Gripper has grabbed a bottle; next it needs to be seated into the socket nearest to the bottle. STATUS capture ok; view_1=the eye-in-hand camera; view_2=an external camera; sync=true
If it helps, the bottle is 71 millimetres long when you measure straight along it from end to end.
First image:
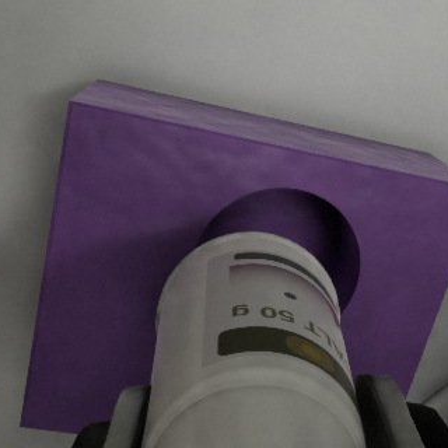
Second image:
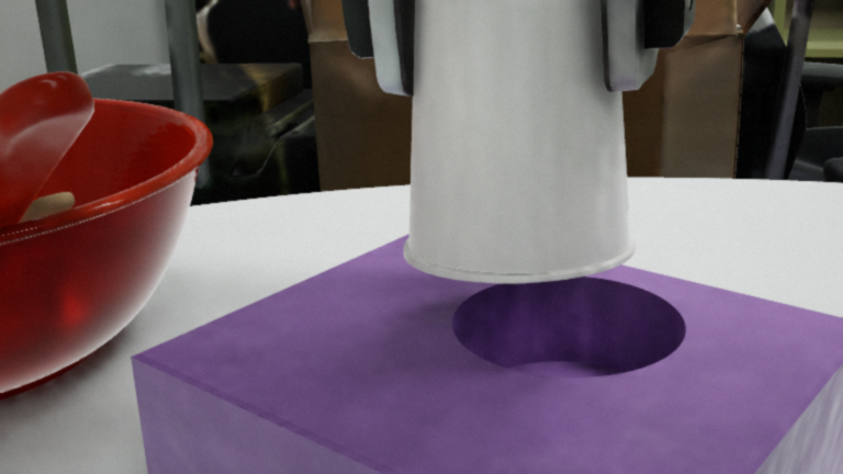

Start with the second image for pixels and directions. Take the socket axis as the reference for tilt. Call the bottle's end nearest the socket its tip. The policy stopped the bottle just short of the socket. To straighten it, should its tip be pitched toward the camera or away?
Its tip should be pitched away from the camera.
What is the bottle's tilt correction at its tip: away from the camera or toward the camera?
The tip needs 6° away from the camera.
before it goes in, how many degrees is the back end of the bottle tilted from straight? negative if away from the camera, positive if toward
-6°
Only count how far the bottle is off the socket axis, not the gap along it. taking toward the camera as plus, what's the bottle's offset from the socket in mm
+2.0 mm
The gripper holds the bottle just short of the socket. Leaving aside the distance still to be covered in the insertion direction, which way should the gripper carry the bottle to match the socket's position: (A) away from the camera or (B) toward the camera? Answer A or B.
A
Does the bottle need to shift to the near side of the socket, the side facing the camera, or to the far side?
far
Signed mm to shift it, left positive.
-10.0 mm
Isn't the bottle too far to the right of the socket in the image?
No
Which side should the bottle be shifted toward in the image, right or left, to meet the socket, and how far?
Right, 10.0 mm
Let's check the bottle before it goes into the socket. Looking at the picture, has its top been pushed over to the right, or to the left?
Left
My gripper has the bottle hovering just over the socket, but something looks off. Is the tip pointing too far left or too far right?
Too far right.
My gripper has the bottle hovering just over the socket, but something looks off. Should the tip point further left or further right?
Further left.
